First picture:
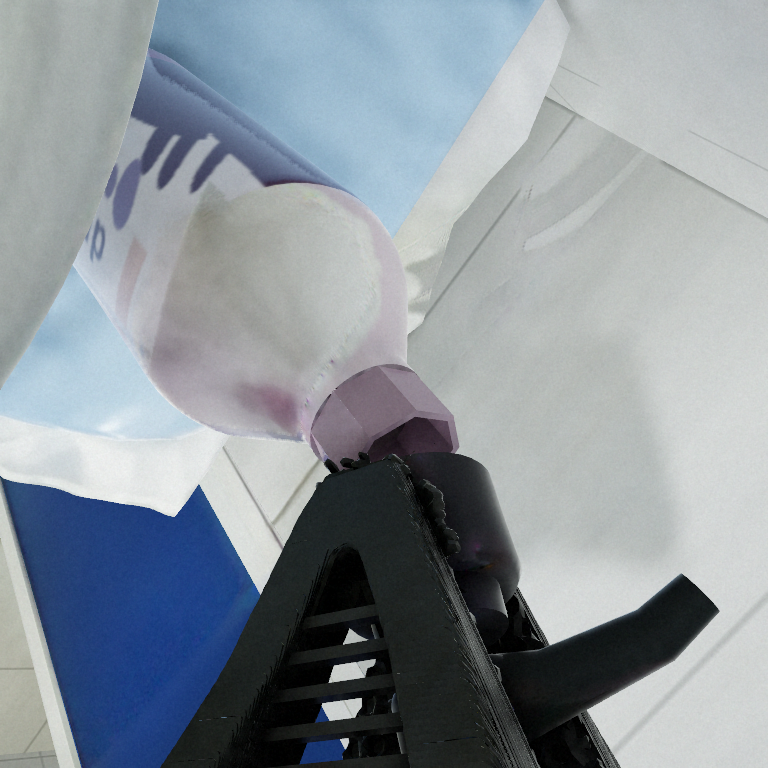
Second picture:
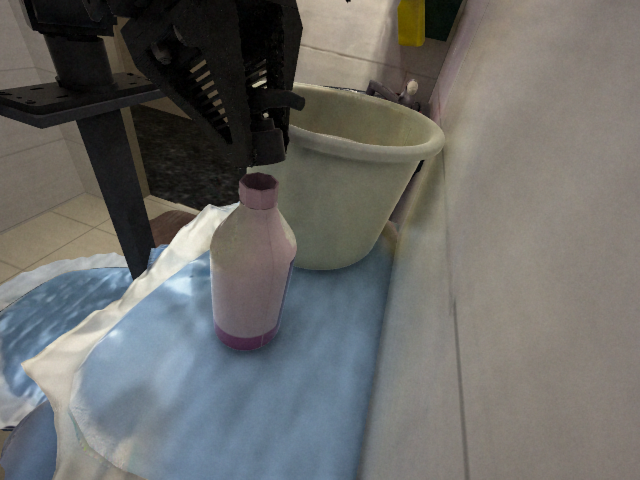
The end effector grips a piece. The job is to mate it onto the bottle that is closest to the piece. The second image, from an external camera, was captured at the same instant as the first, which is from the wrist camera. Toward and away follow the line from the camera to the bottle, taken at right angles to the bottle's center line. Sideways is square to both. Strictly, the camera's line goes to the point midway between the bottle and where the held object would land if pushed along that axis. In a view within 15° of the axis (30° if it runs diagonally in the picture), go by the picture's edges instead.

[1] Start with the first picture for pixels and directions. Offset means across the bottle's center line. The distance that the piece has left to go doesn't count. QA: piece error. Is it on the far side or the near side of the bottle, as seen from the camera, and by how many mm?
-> Near side, 5.5 mm
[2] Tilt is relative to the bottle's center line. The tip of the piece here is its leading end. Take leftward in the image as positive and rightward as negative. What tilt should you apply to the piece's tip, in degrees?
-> 18°
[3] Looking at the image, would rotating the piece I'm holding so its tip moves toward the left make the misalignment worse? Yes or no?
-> No
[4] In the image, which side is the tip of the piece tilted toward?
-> Right
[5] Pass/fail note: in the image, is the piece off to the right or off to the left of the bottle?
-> Off to the left
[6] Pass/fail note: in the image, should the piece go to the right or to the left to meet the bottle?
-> To the right
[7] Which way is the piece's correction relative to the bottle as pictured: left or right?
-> Right
